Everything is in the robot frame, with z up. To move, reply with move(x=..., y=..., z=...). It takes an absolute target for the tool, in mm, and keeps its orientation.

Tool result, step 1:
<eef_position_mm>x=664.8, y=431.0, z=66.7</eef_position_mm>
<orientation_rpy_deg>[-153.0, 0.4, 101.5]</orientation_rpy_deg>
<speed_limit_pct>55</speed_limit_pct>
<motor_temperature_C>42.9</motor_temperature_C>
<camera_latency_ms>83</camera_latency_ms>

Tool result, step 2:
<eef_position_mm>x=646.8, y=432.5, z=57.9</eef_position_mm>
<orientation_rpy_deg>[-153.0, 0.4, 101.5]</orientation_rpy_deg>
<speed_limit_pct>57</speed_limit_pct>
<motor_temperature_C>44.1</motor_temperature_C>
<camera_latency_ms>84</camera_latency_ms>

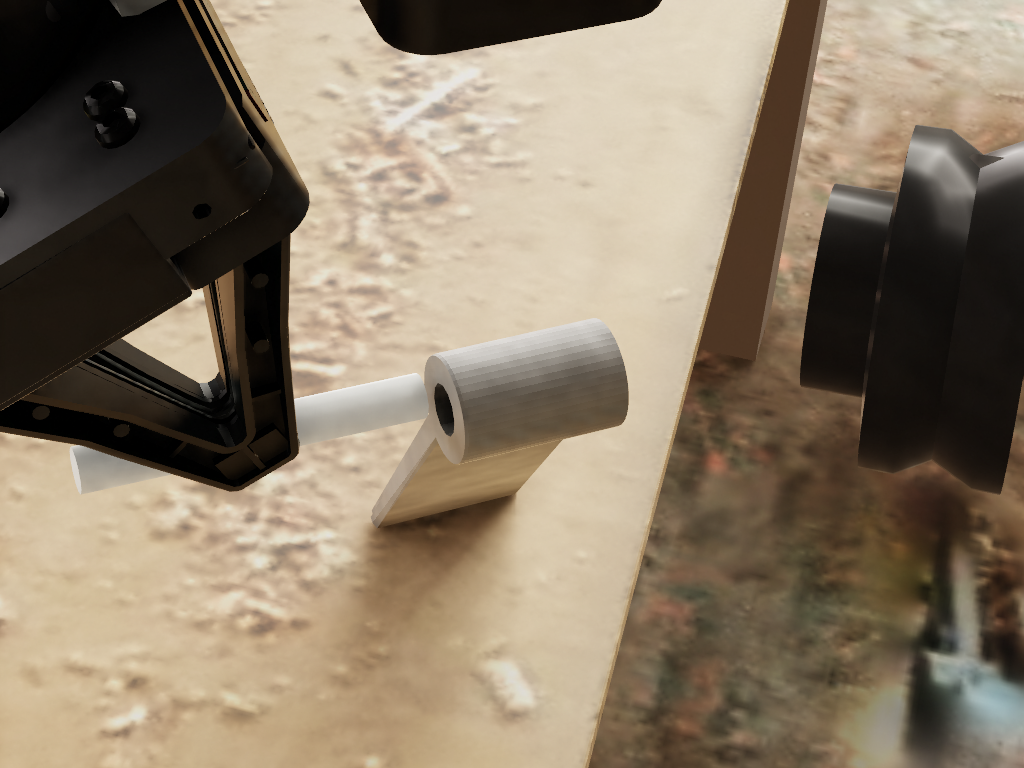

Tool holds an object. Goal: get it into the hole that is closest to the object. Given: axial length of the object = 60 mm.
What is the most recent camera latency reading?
84 ms
